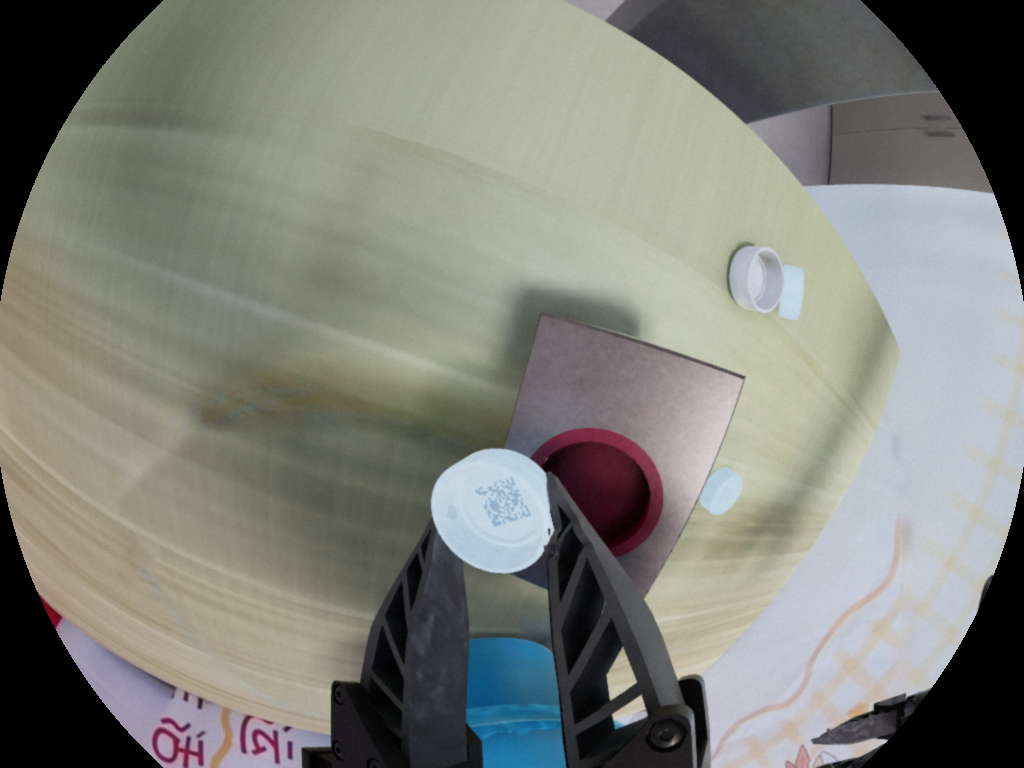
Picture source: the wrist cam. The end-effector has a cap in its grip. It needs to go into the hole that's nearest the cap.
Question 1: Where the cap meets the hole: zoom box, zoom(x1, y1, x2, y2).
zoom(340, 290, 710, 660)
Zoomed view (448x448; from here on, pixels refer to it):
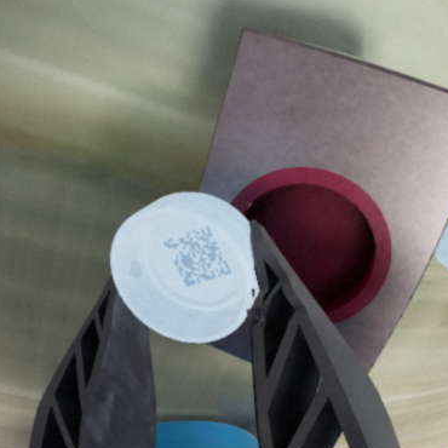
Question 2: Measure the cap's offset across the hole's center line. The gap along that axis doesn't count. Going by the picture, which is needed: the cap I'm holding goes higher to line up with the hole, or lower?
lower
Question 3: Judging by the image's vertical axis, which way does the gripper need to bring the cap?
Down
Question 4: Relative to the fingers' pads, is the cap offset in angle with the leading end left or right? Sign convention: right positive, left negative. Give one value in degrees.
0
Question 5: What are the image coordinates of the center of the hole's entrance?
(302, 253)
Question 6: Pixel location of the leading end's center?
(198, 256)
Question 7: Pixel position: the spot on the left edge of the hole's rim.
(232, 245)
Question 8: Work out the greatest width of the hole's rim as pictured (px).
143 px
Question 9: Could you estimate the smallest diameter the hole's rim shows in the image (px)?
131 px
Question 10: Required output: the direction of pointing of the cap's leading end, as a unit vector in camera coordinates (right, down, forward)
[0.35, -0.11, 0.93]
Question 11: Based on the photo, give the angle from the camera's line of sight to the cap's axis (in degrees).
33°
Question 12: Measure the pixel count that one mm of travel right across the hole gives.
4.0
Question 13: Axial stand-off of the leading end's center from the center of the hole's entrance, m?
0.0136 m
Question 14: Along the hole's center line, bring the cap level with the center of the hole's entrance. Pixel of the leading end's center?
(218, 235)
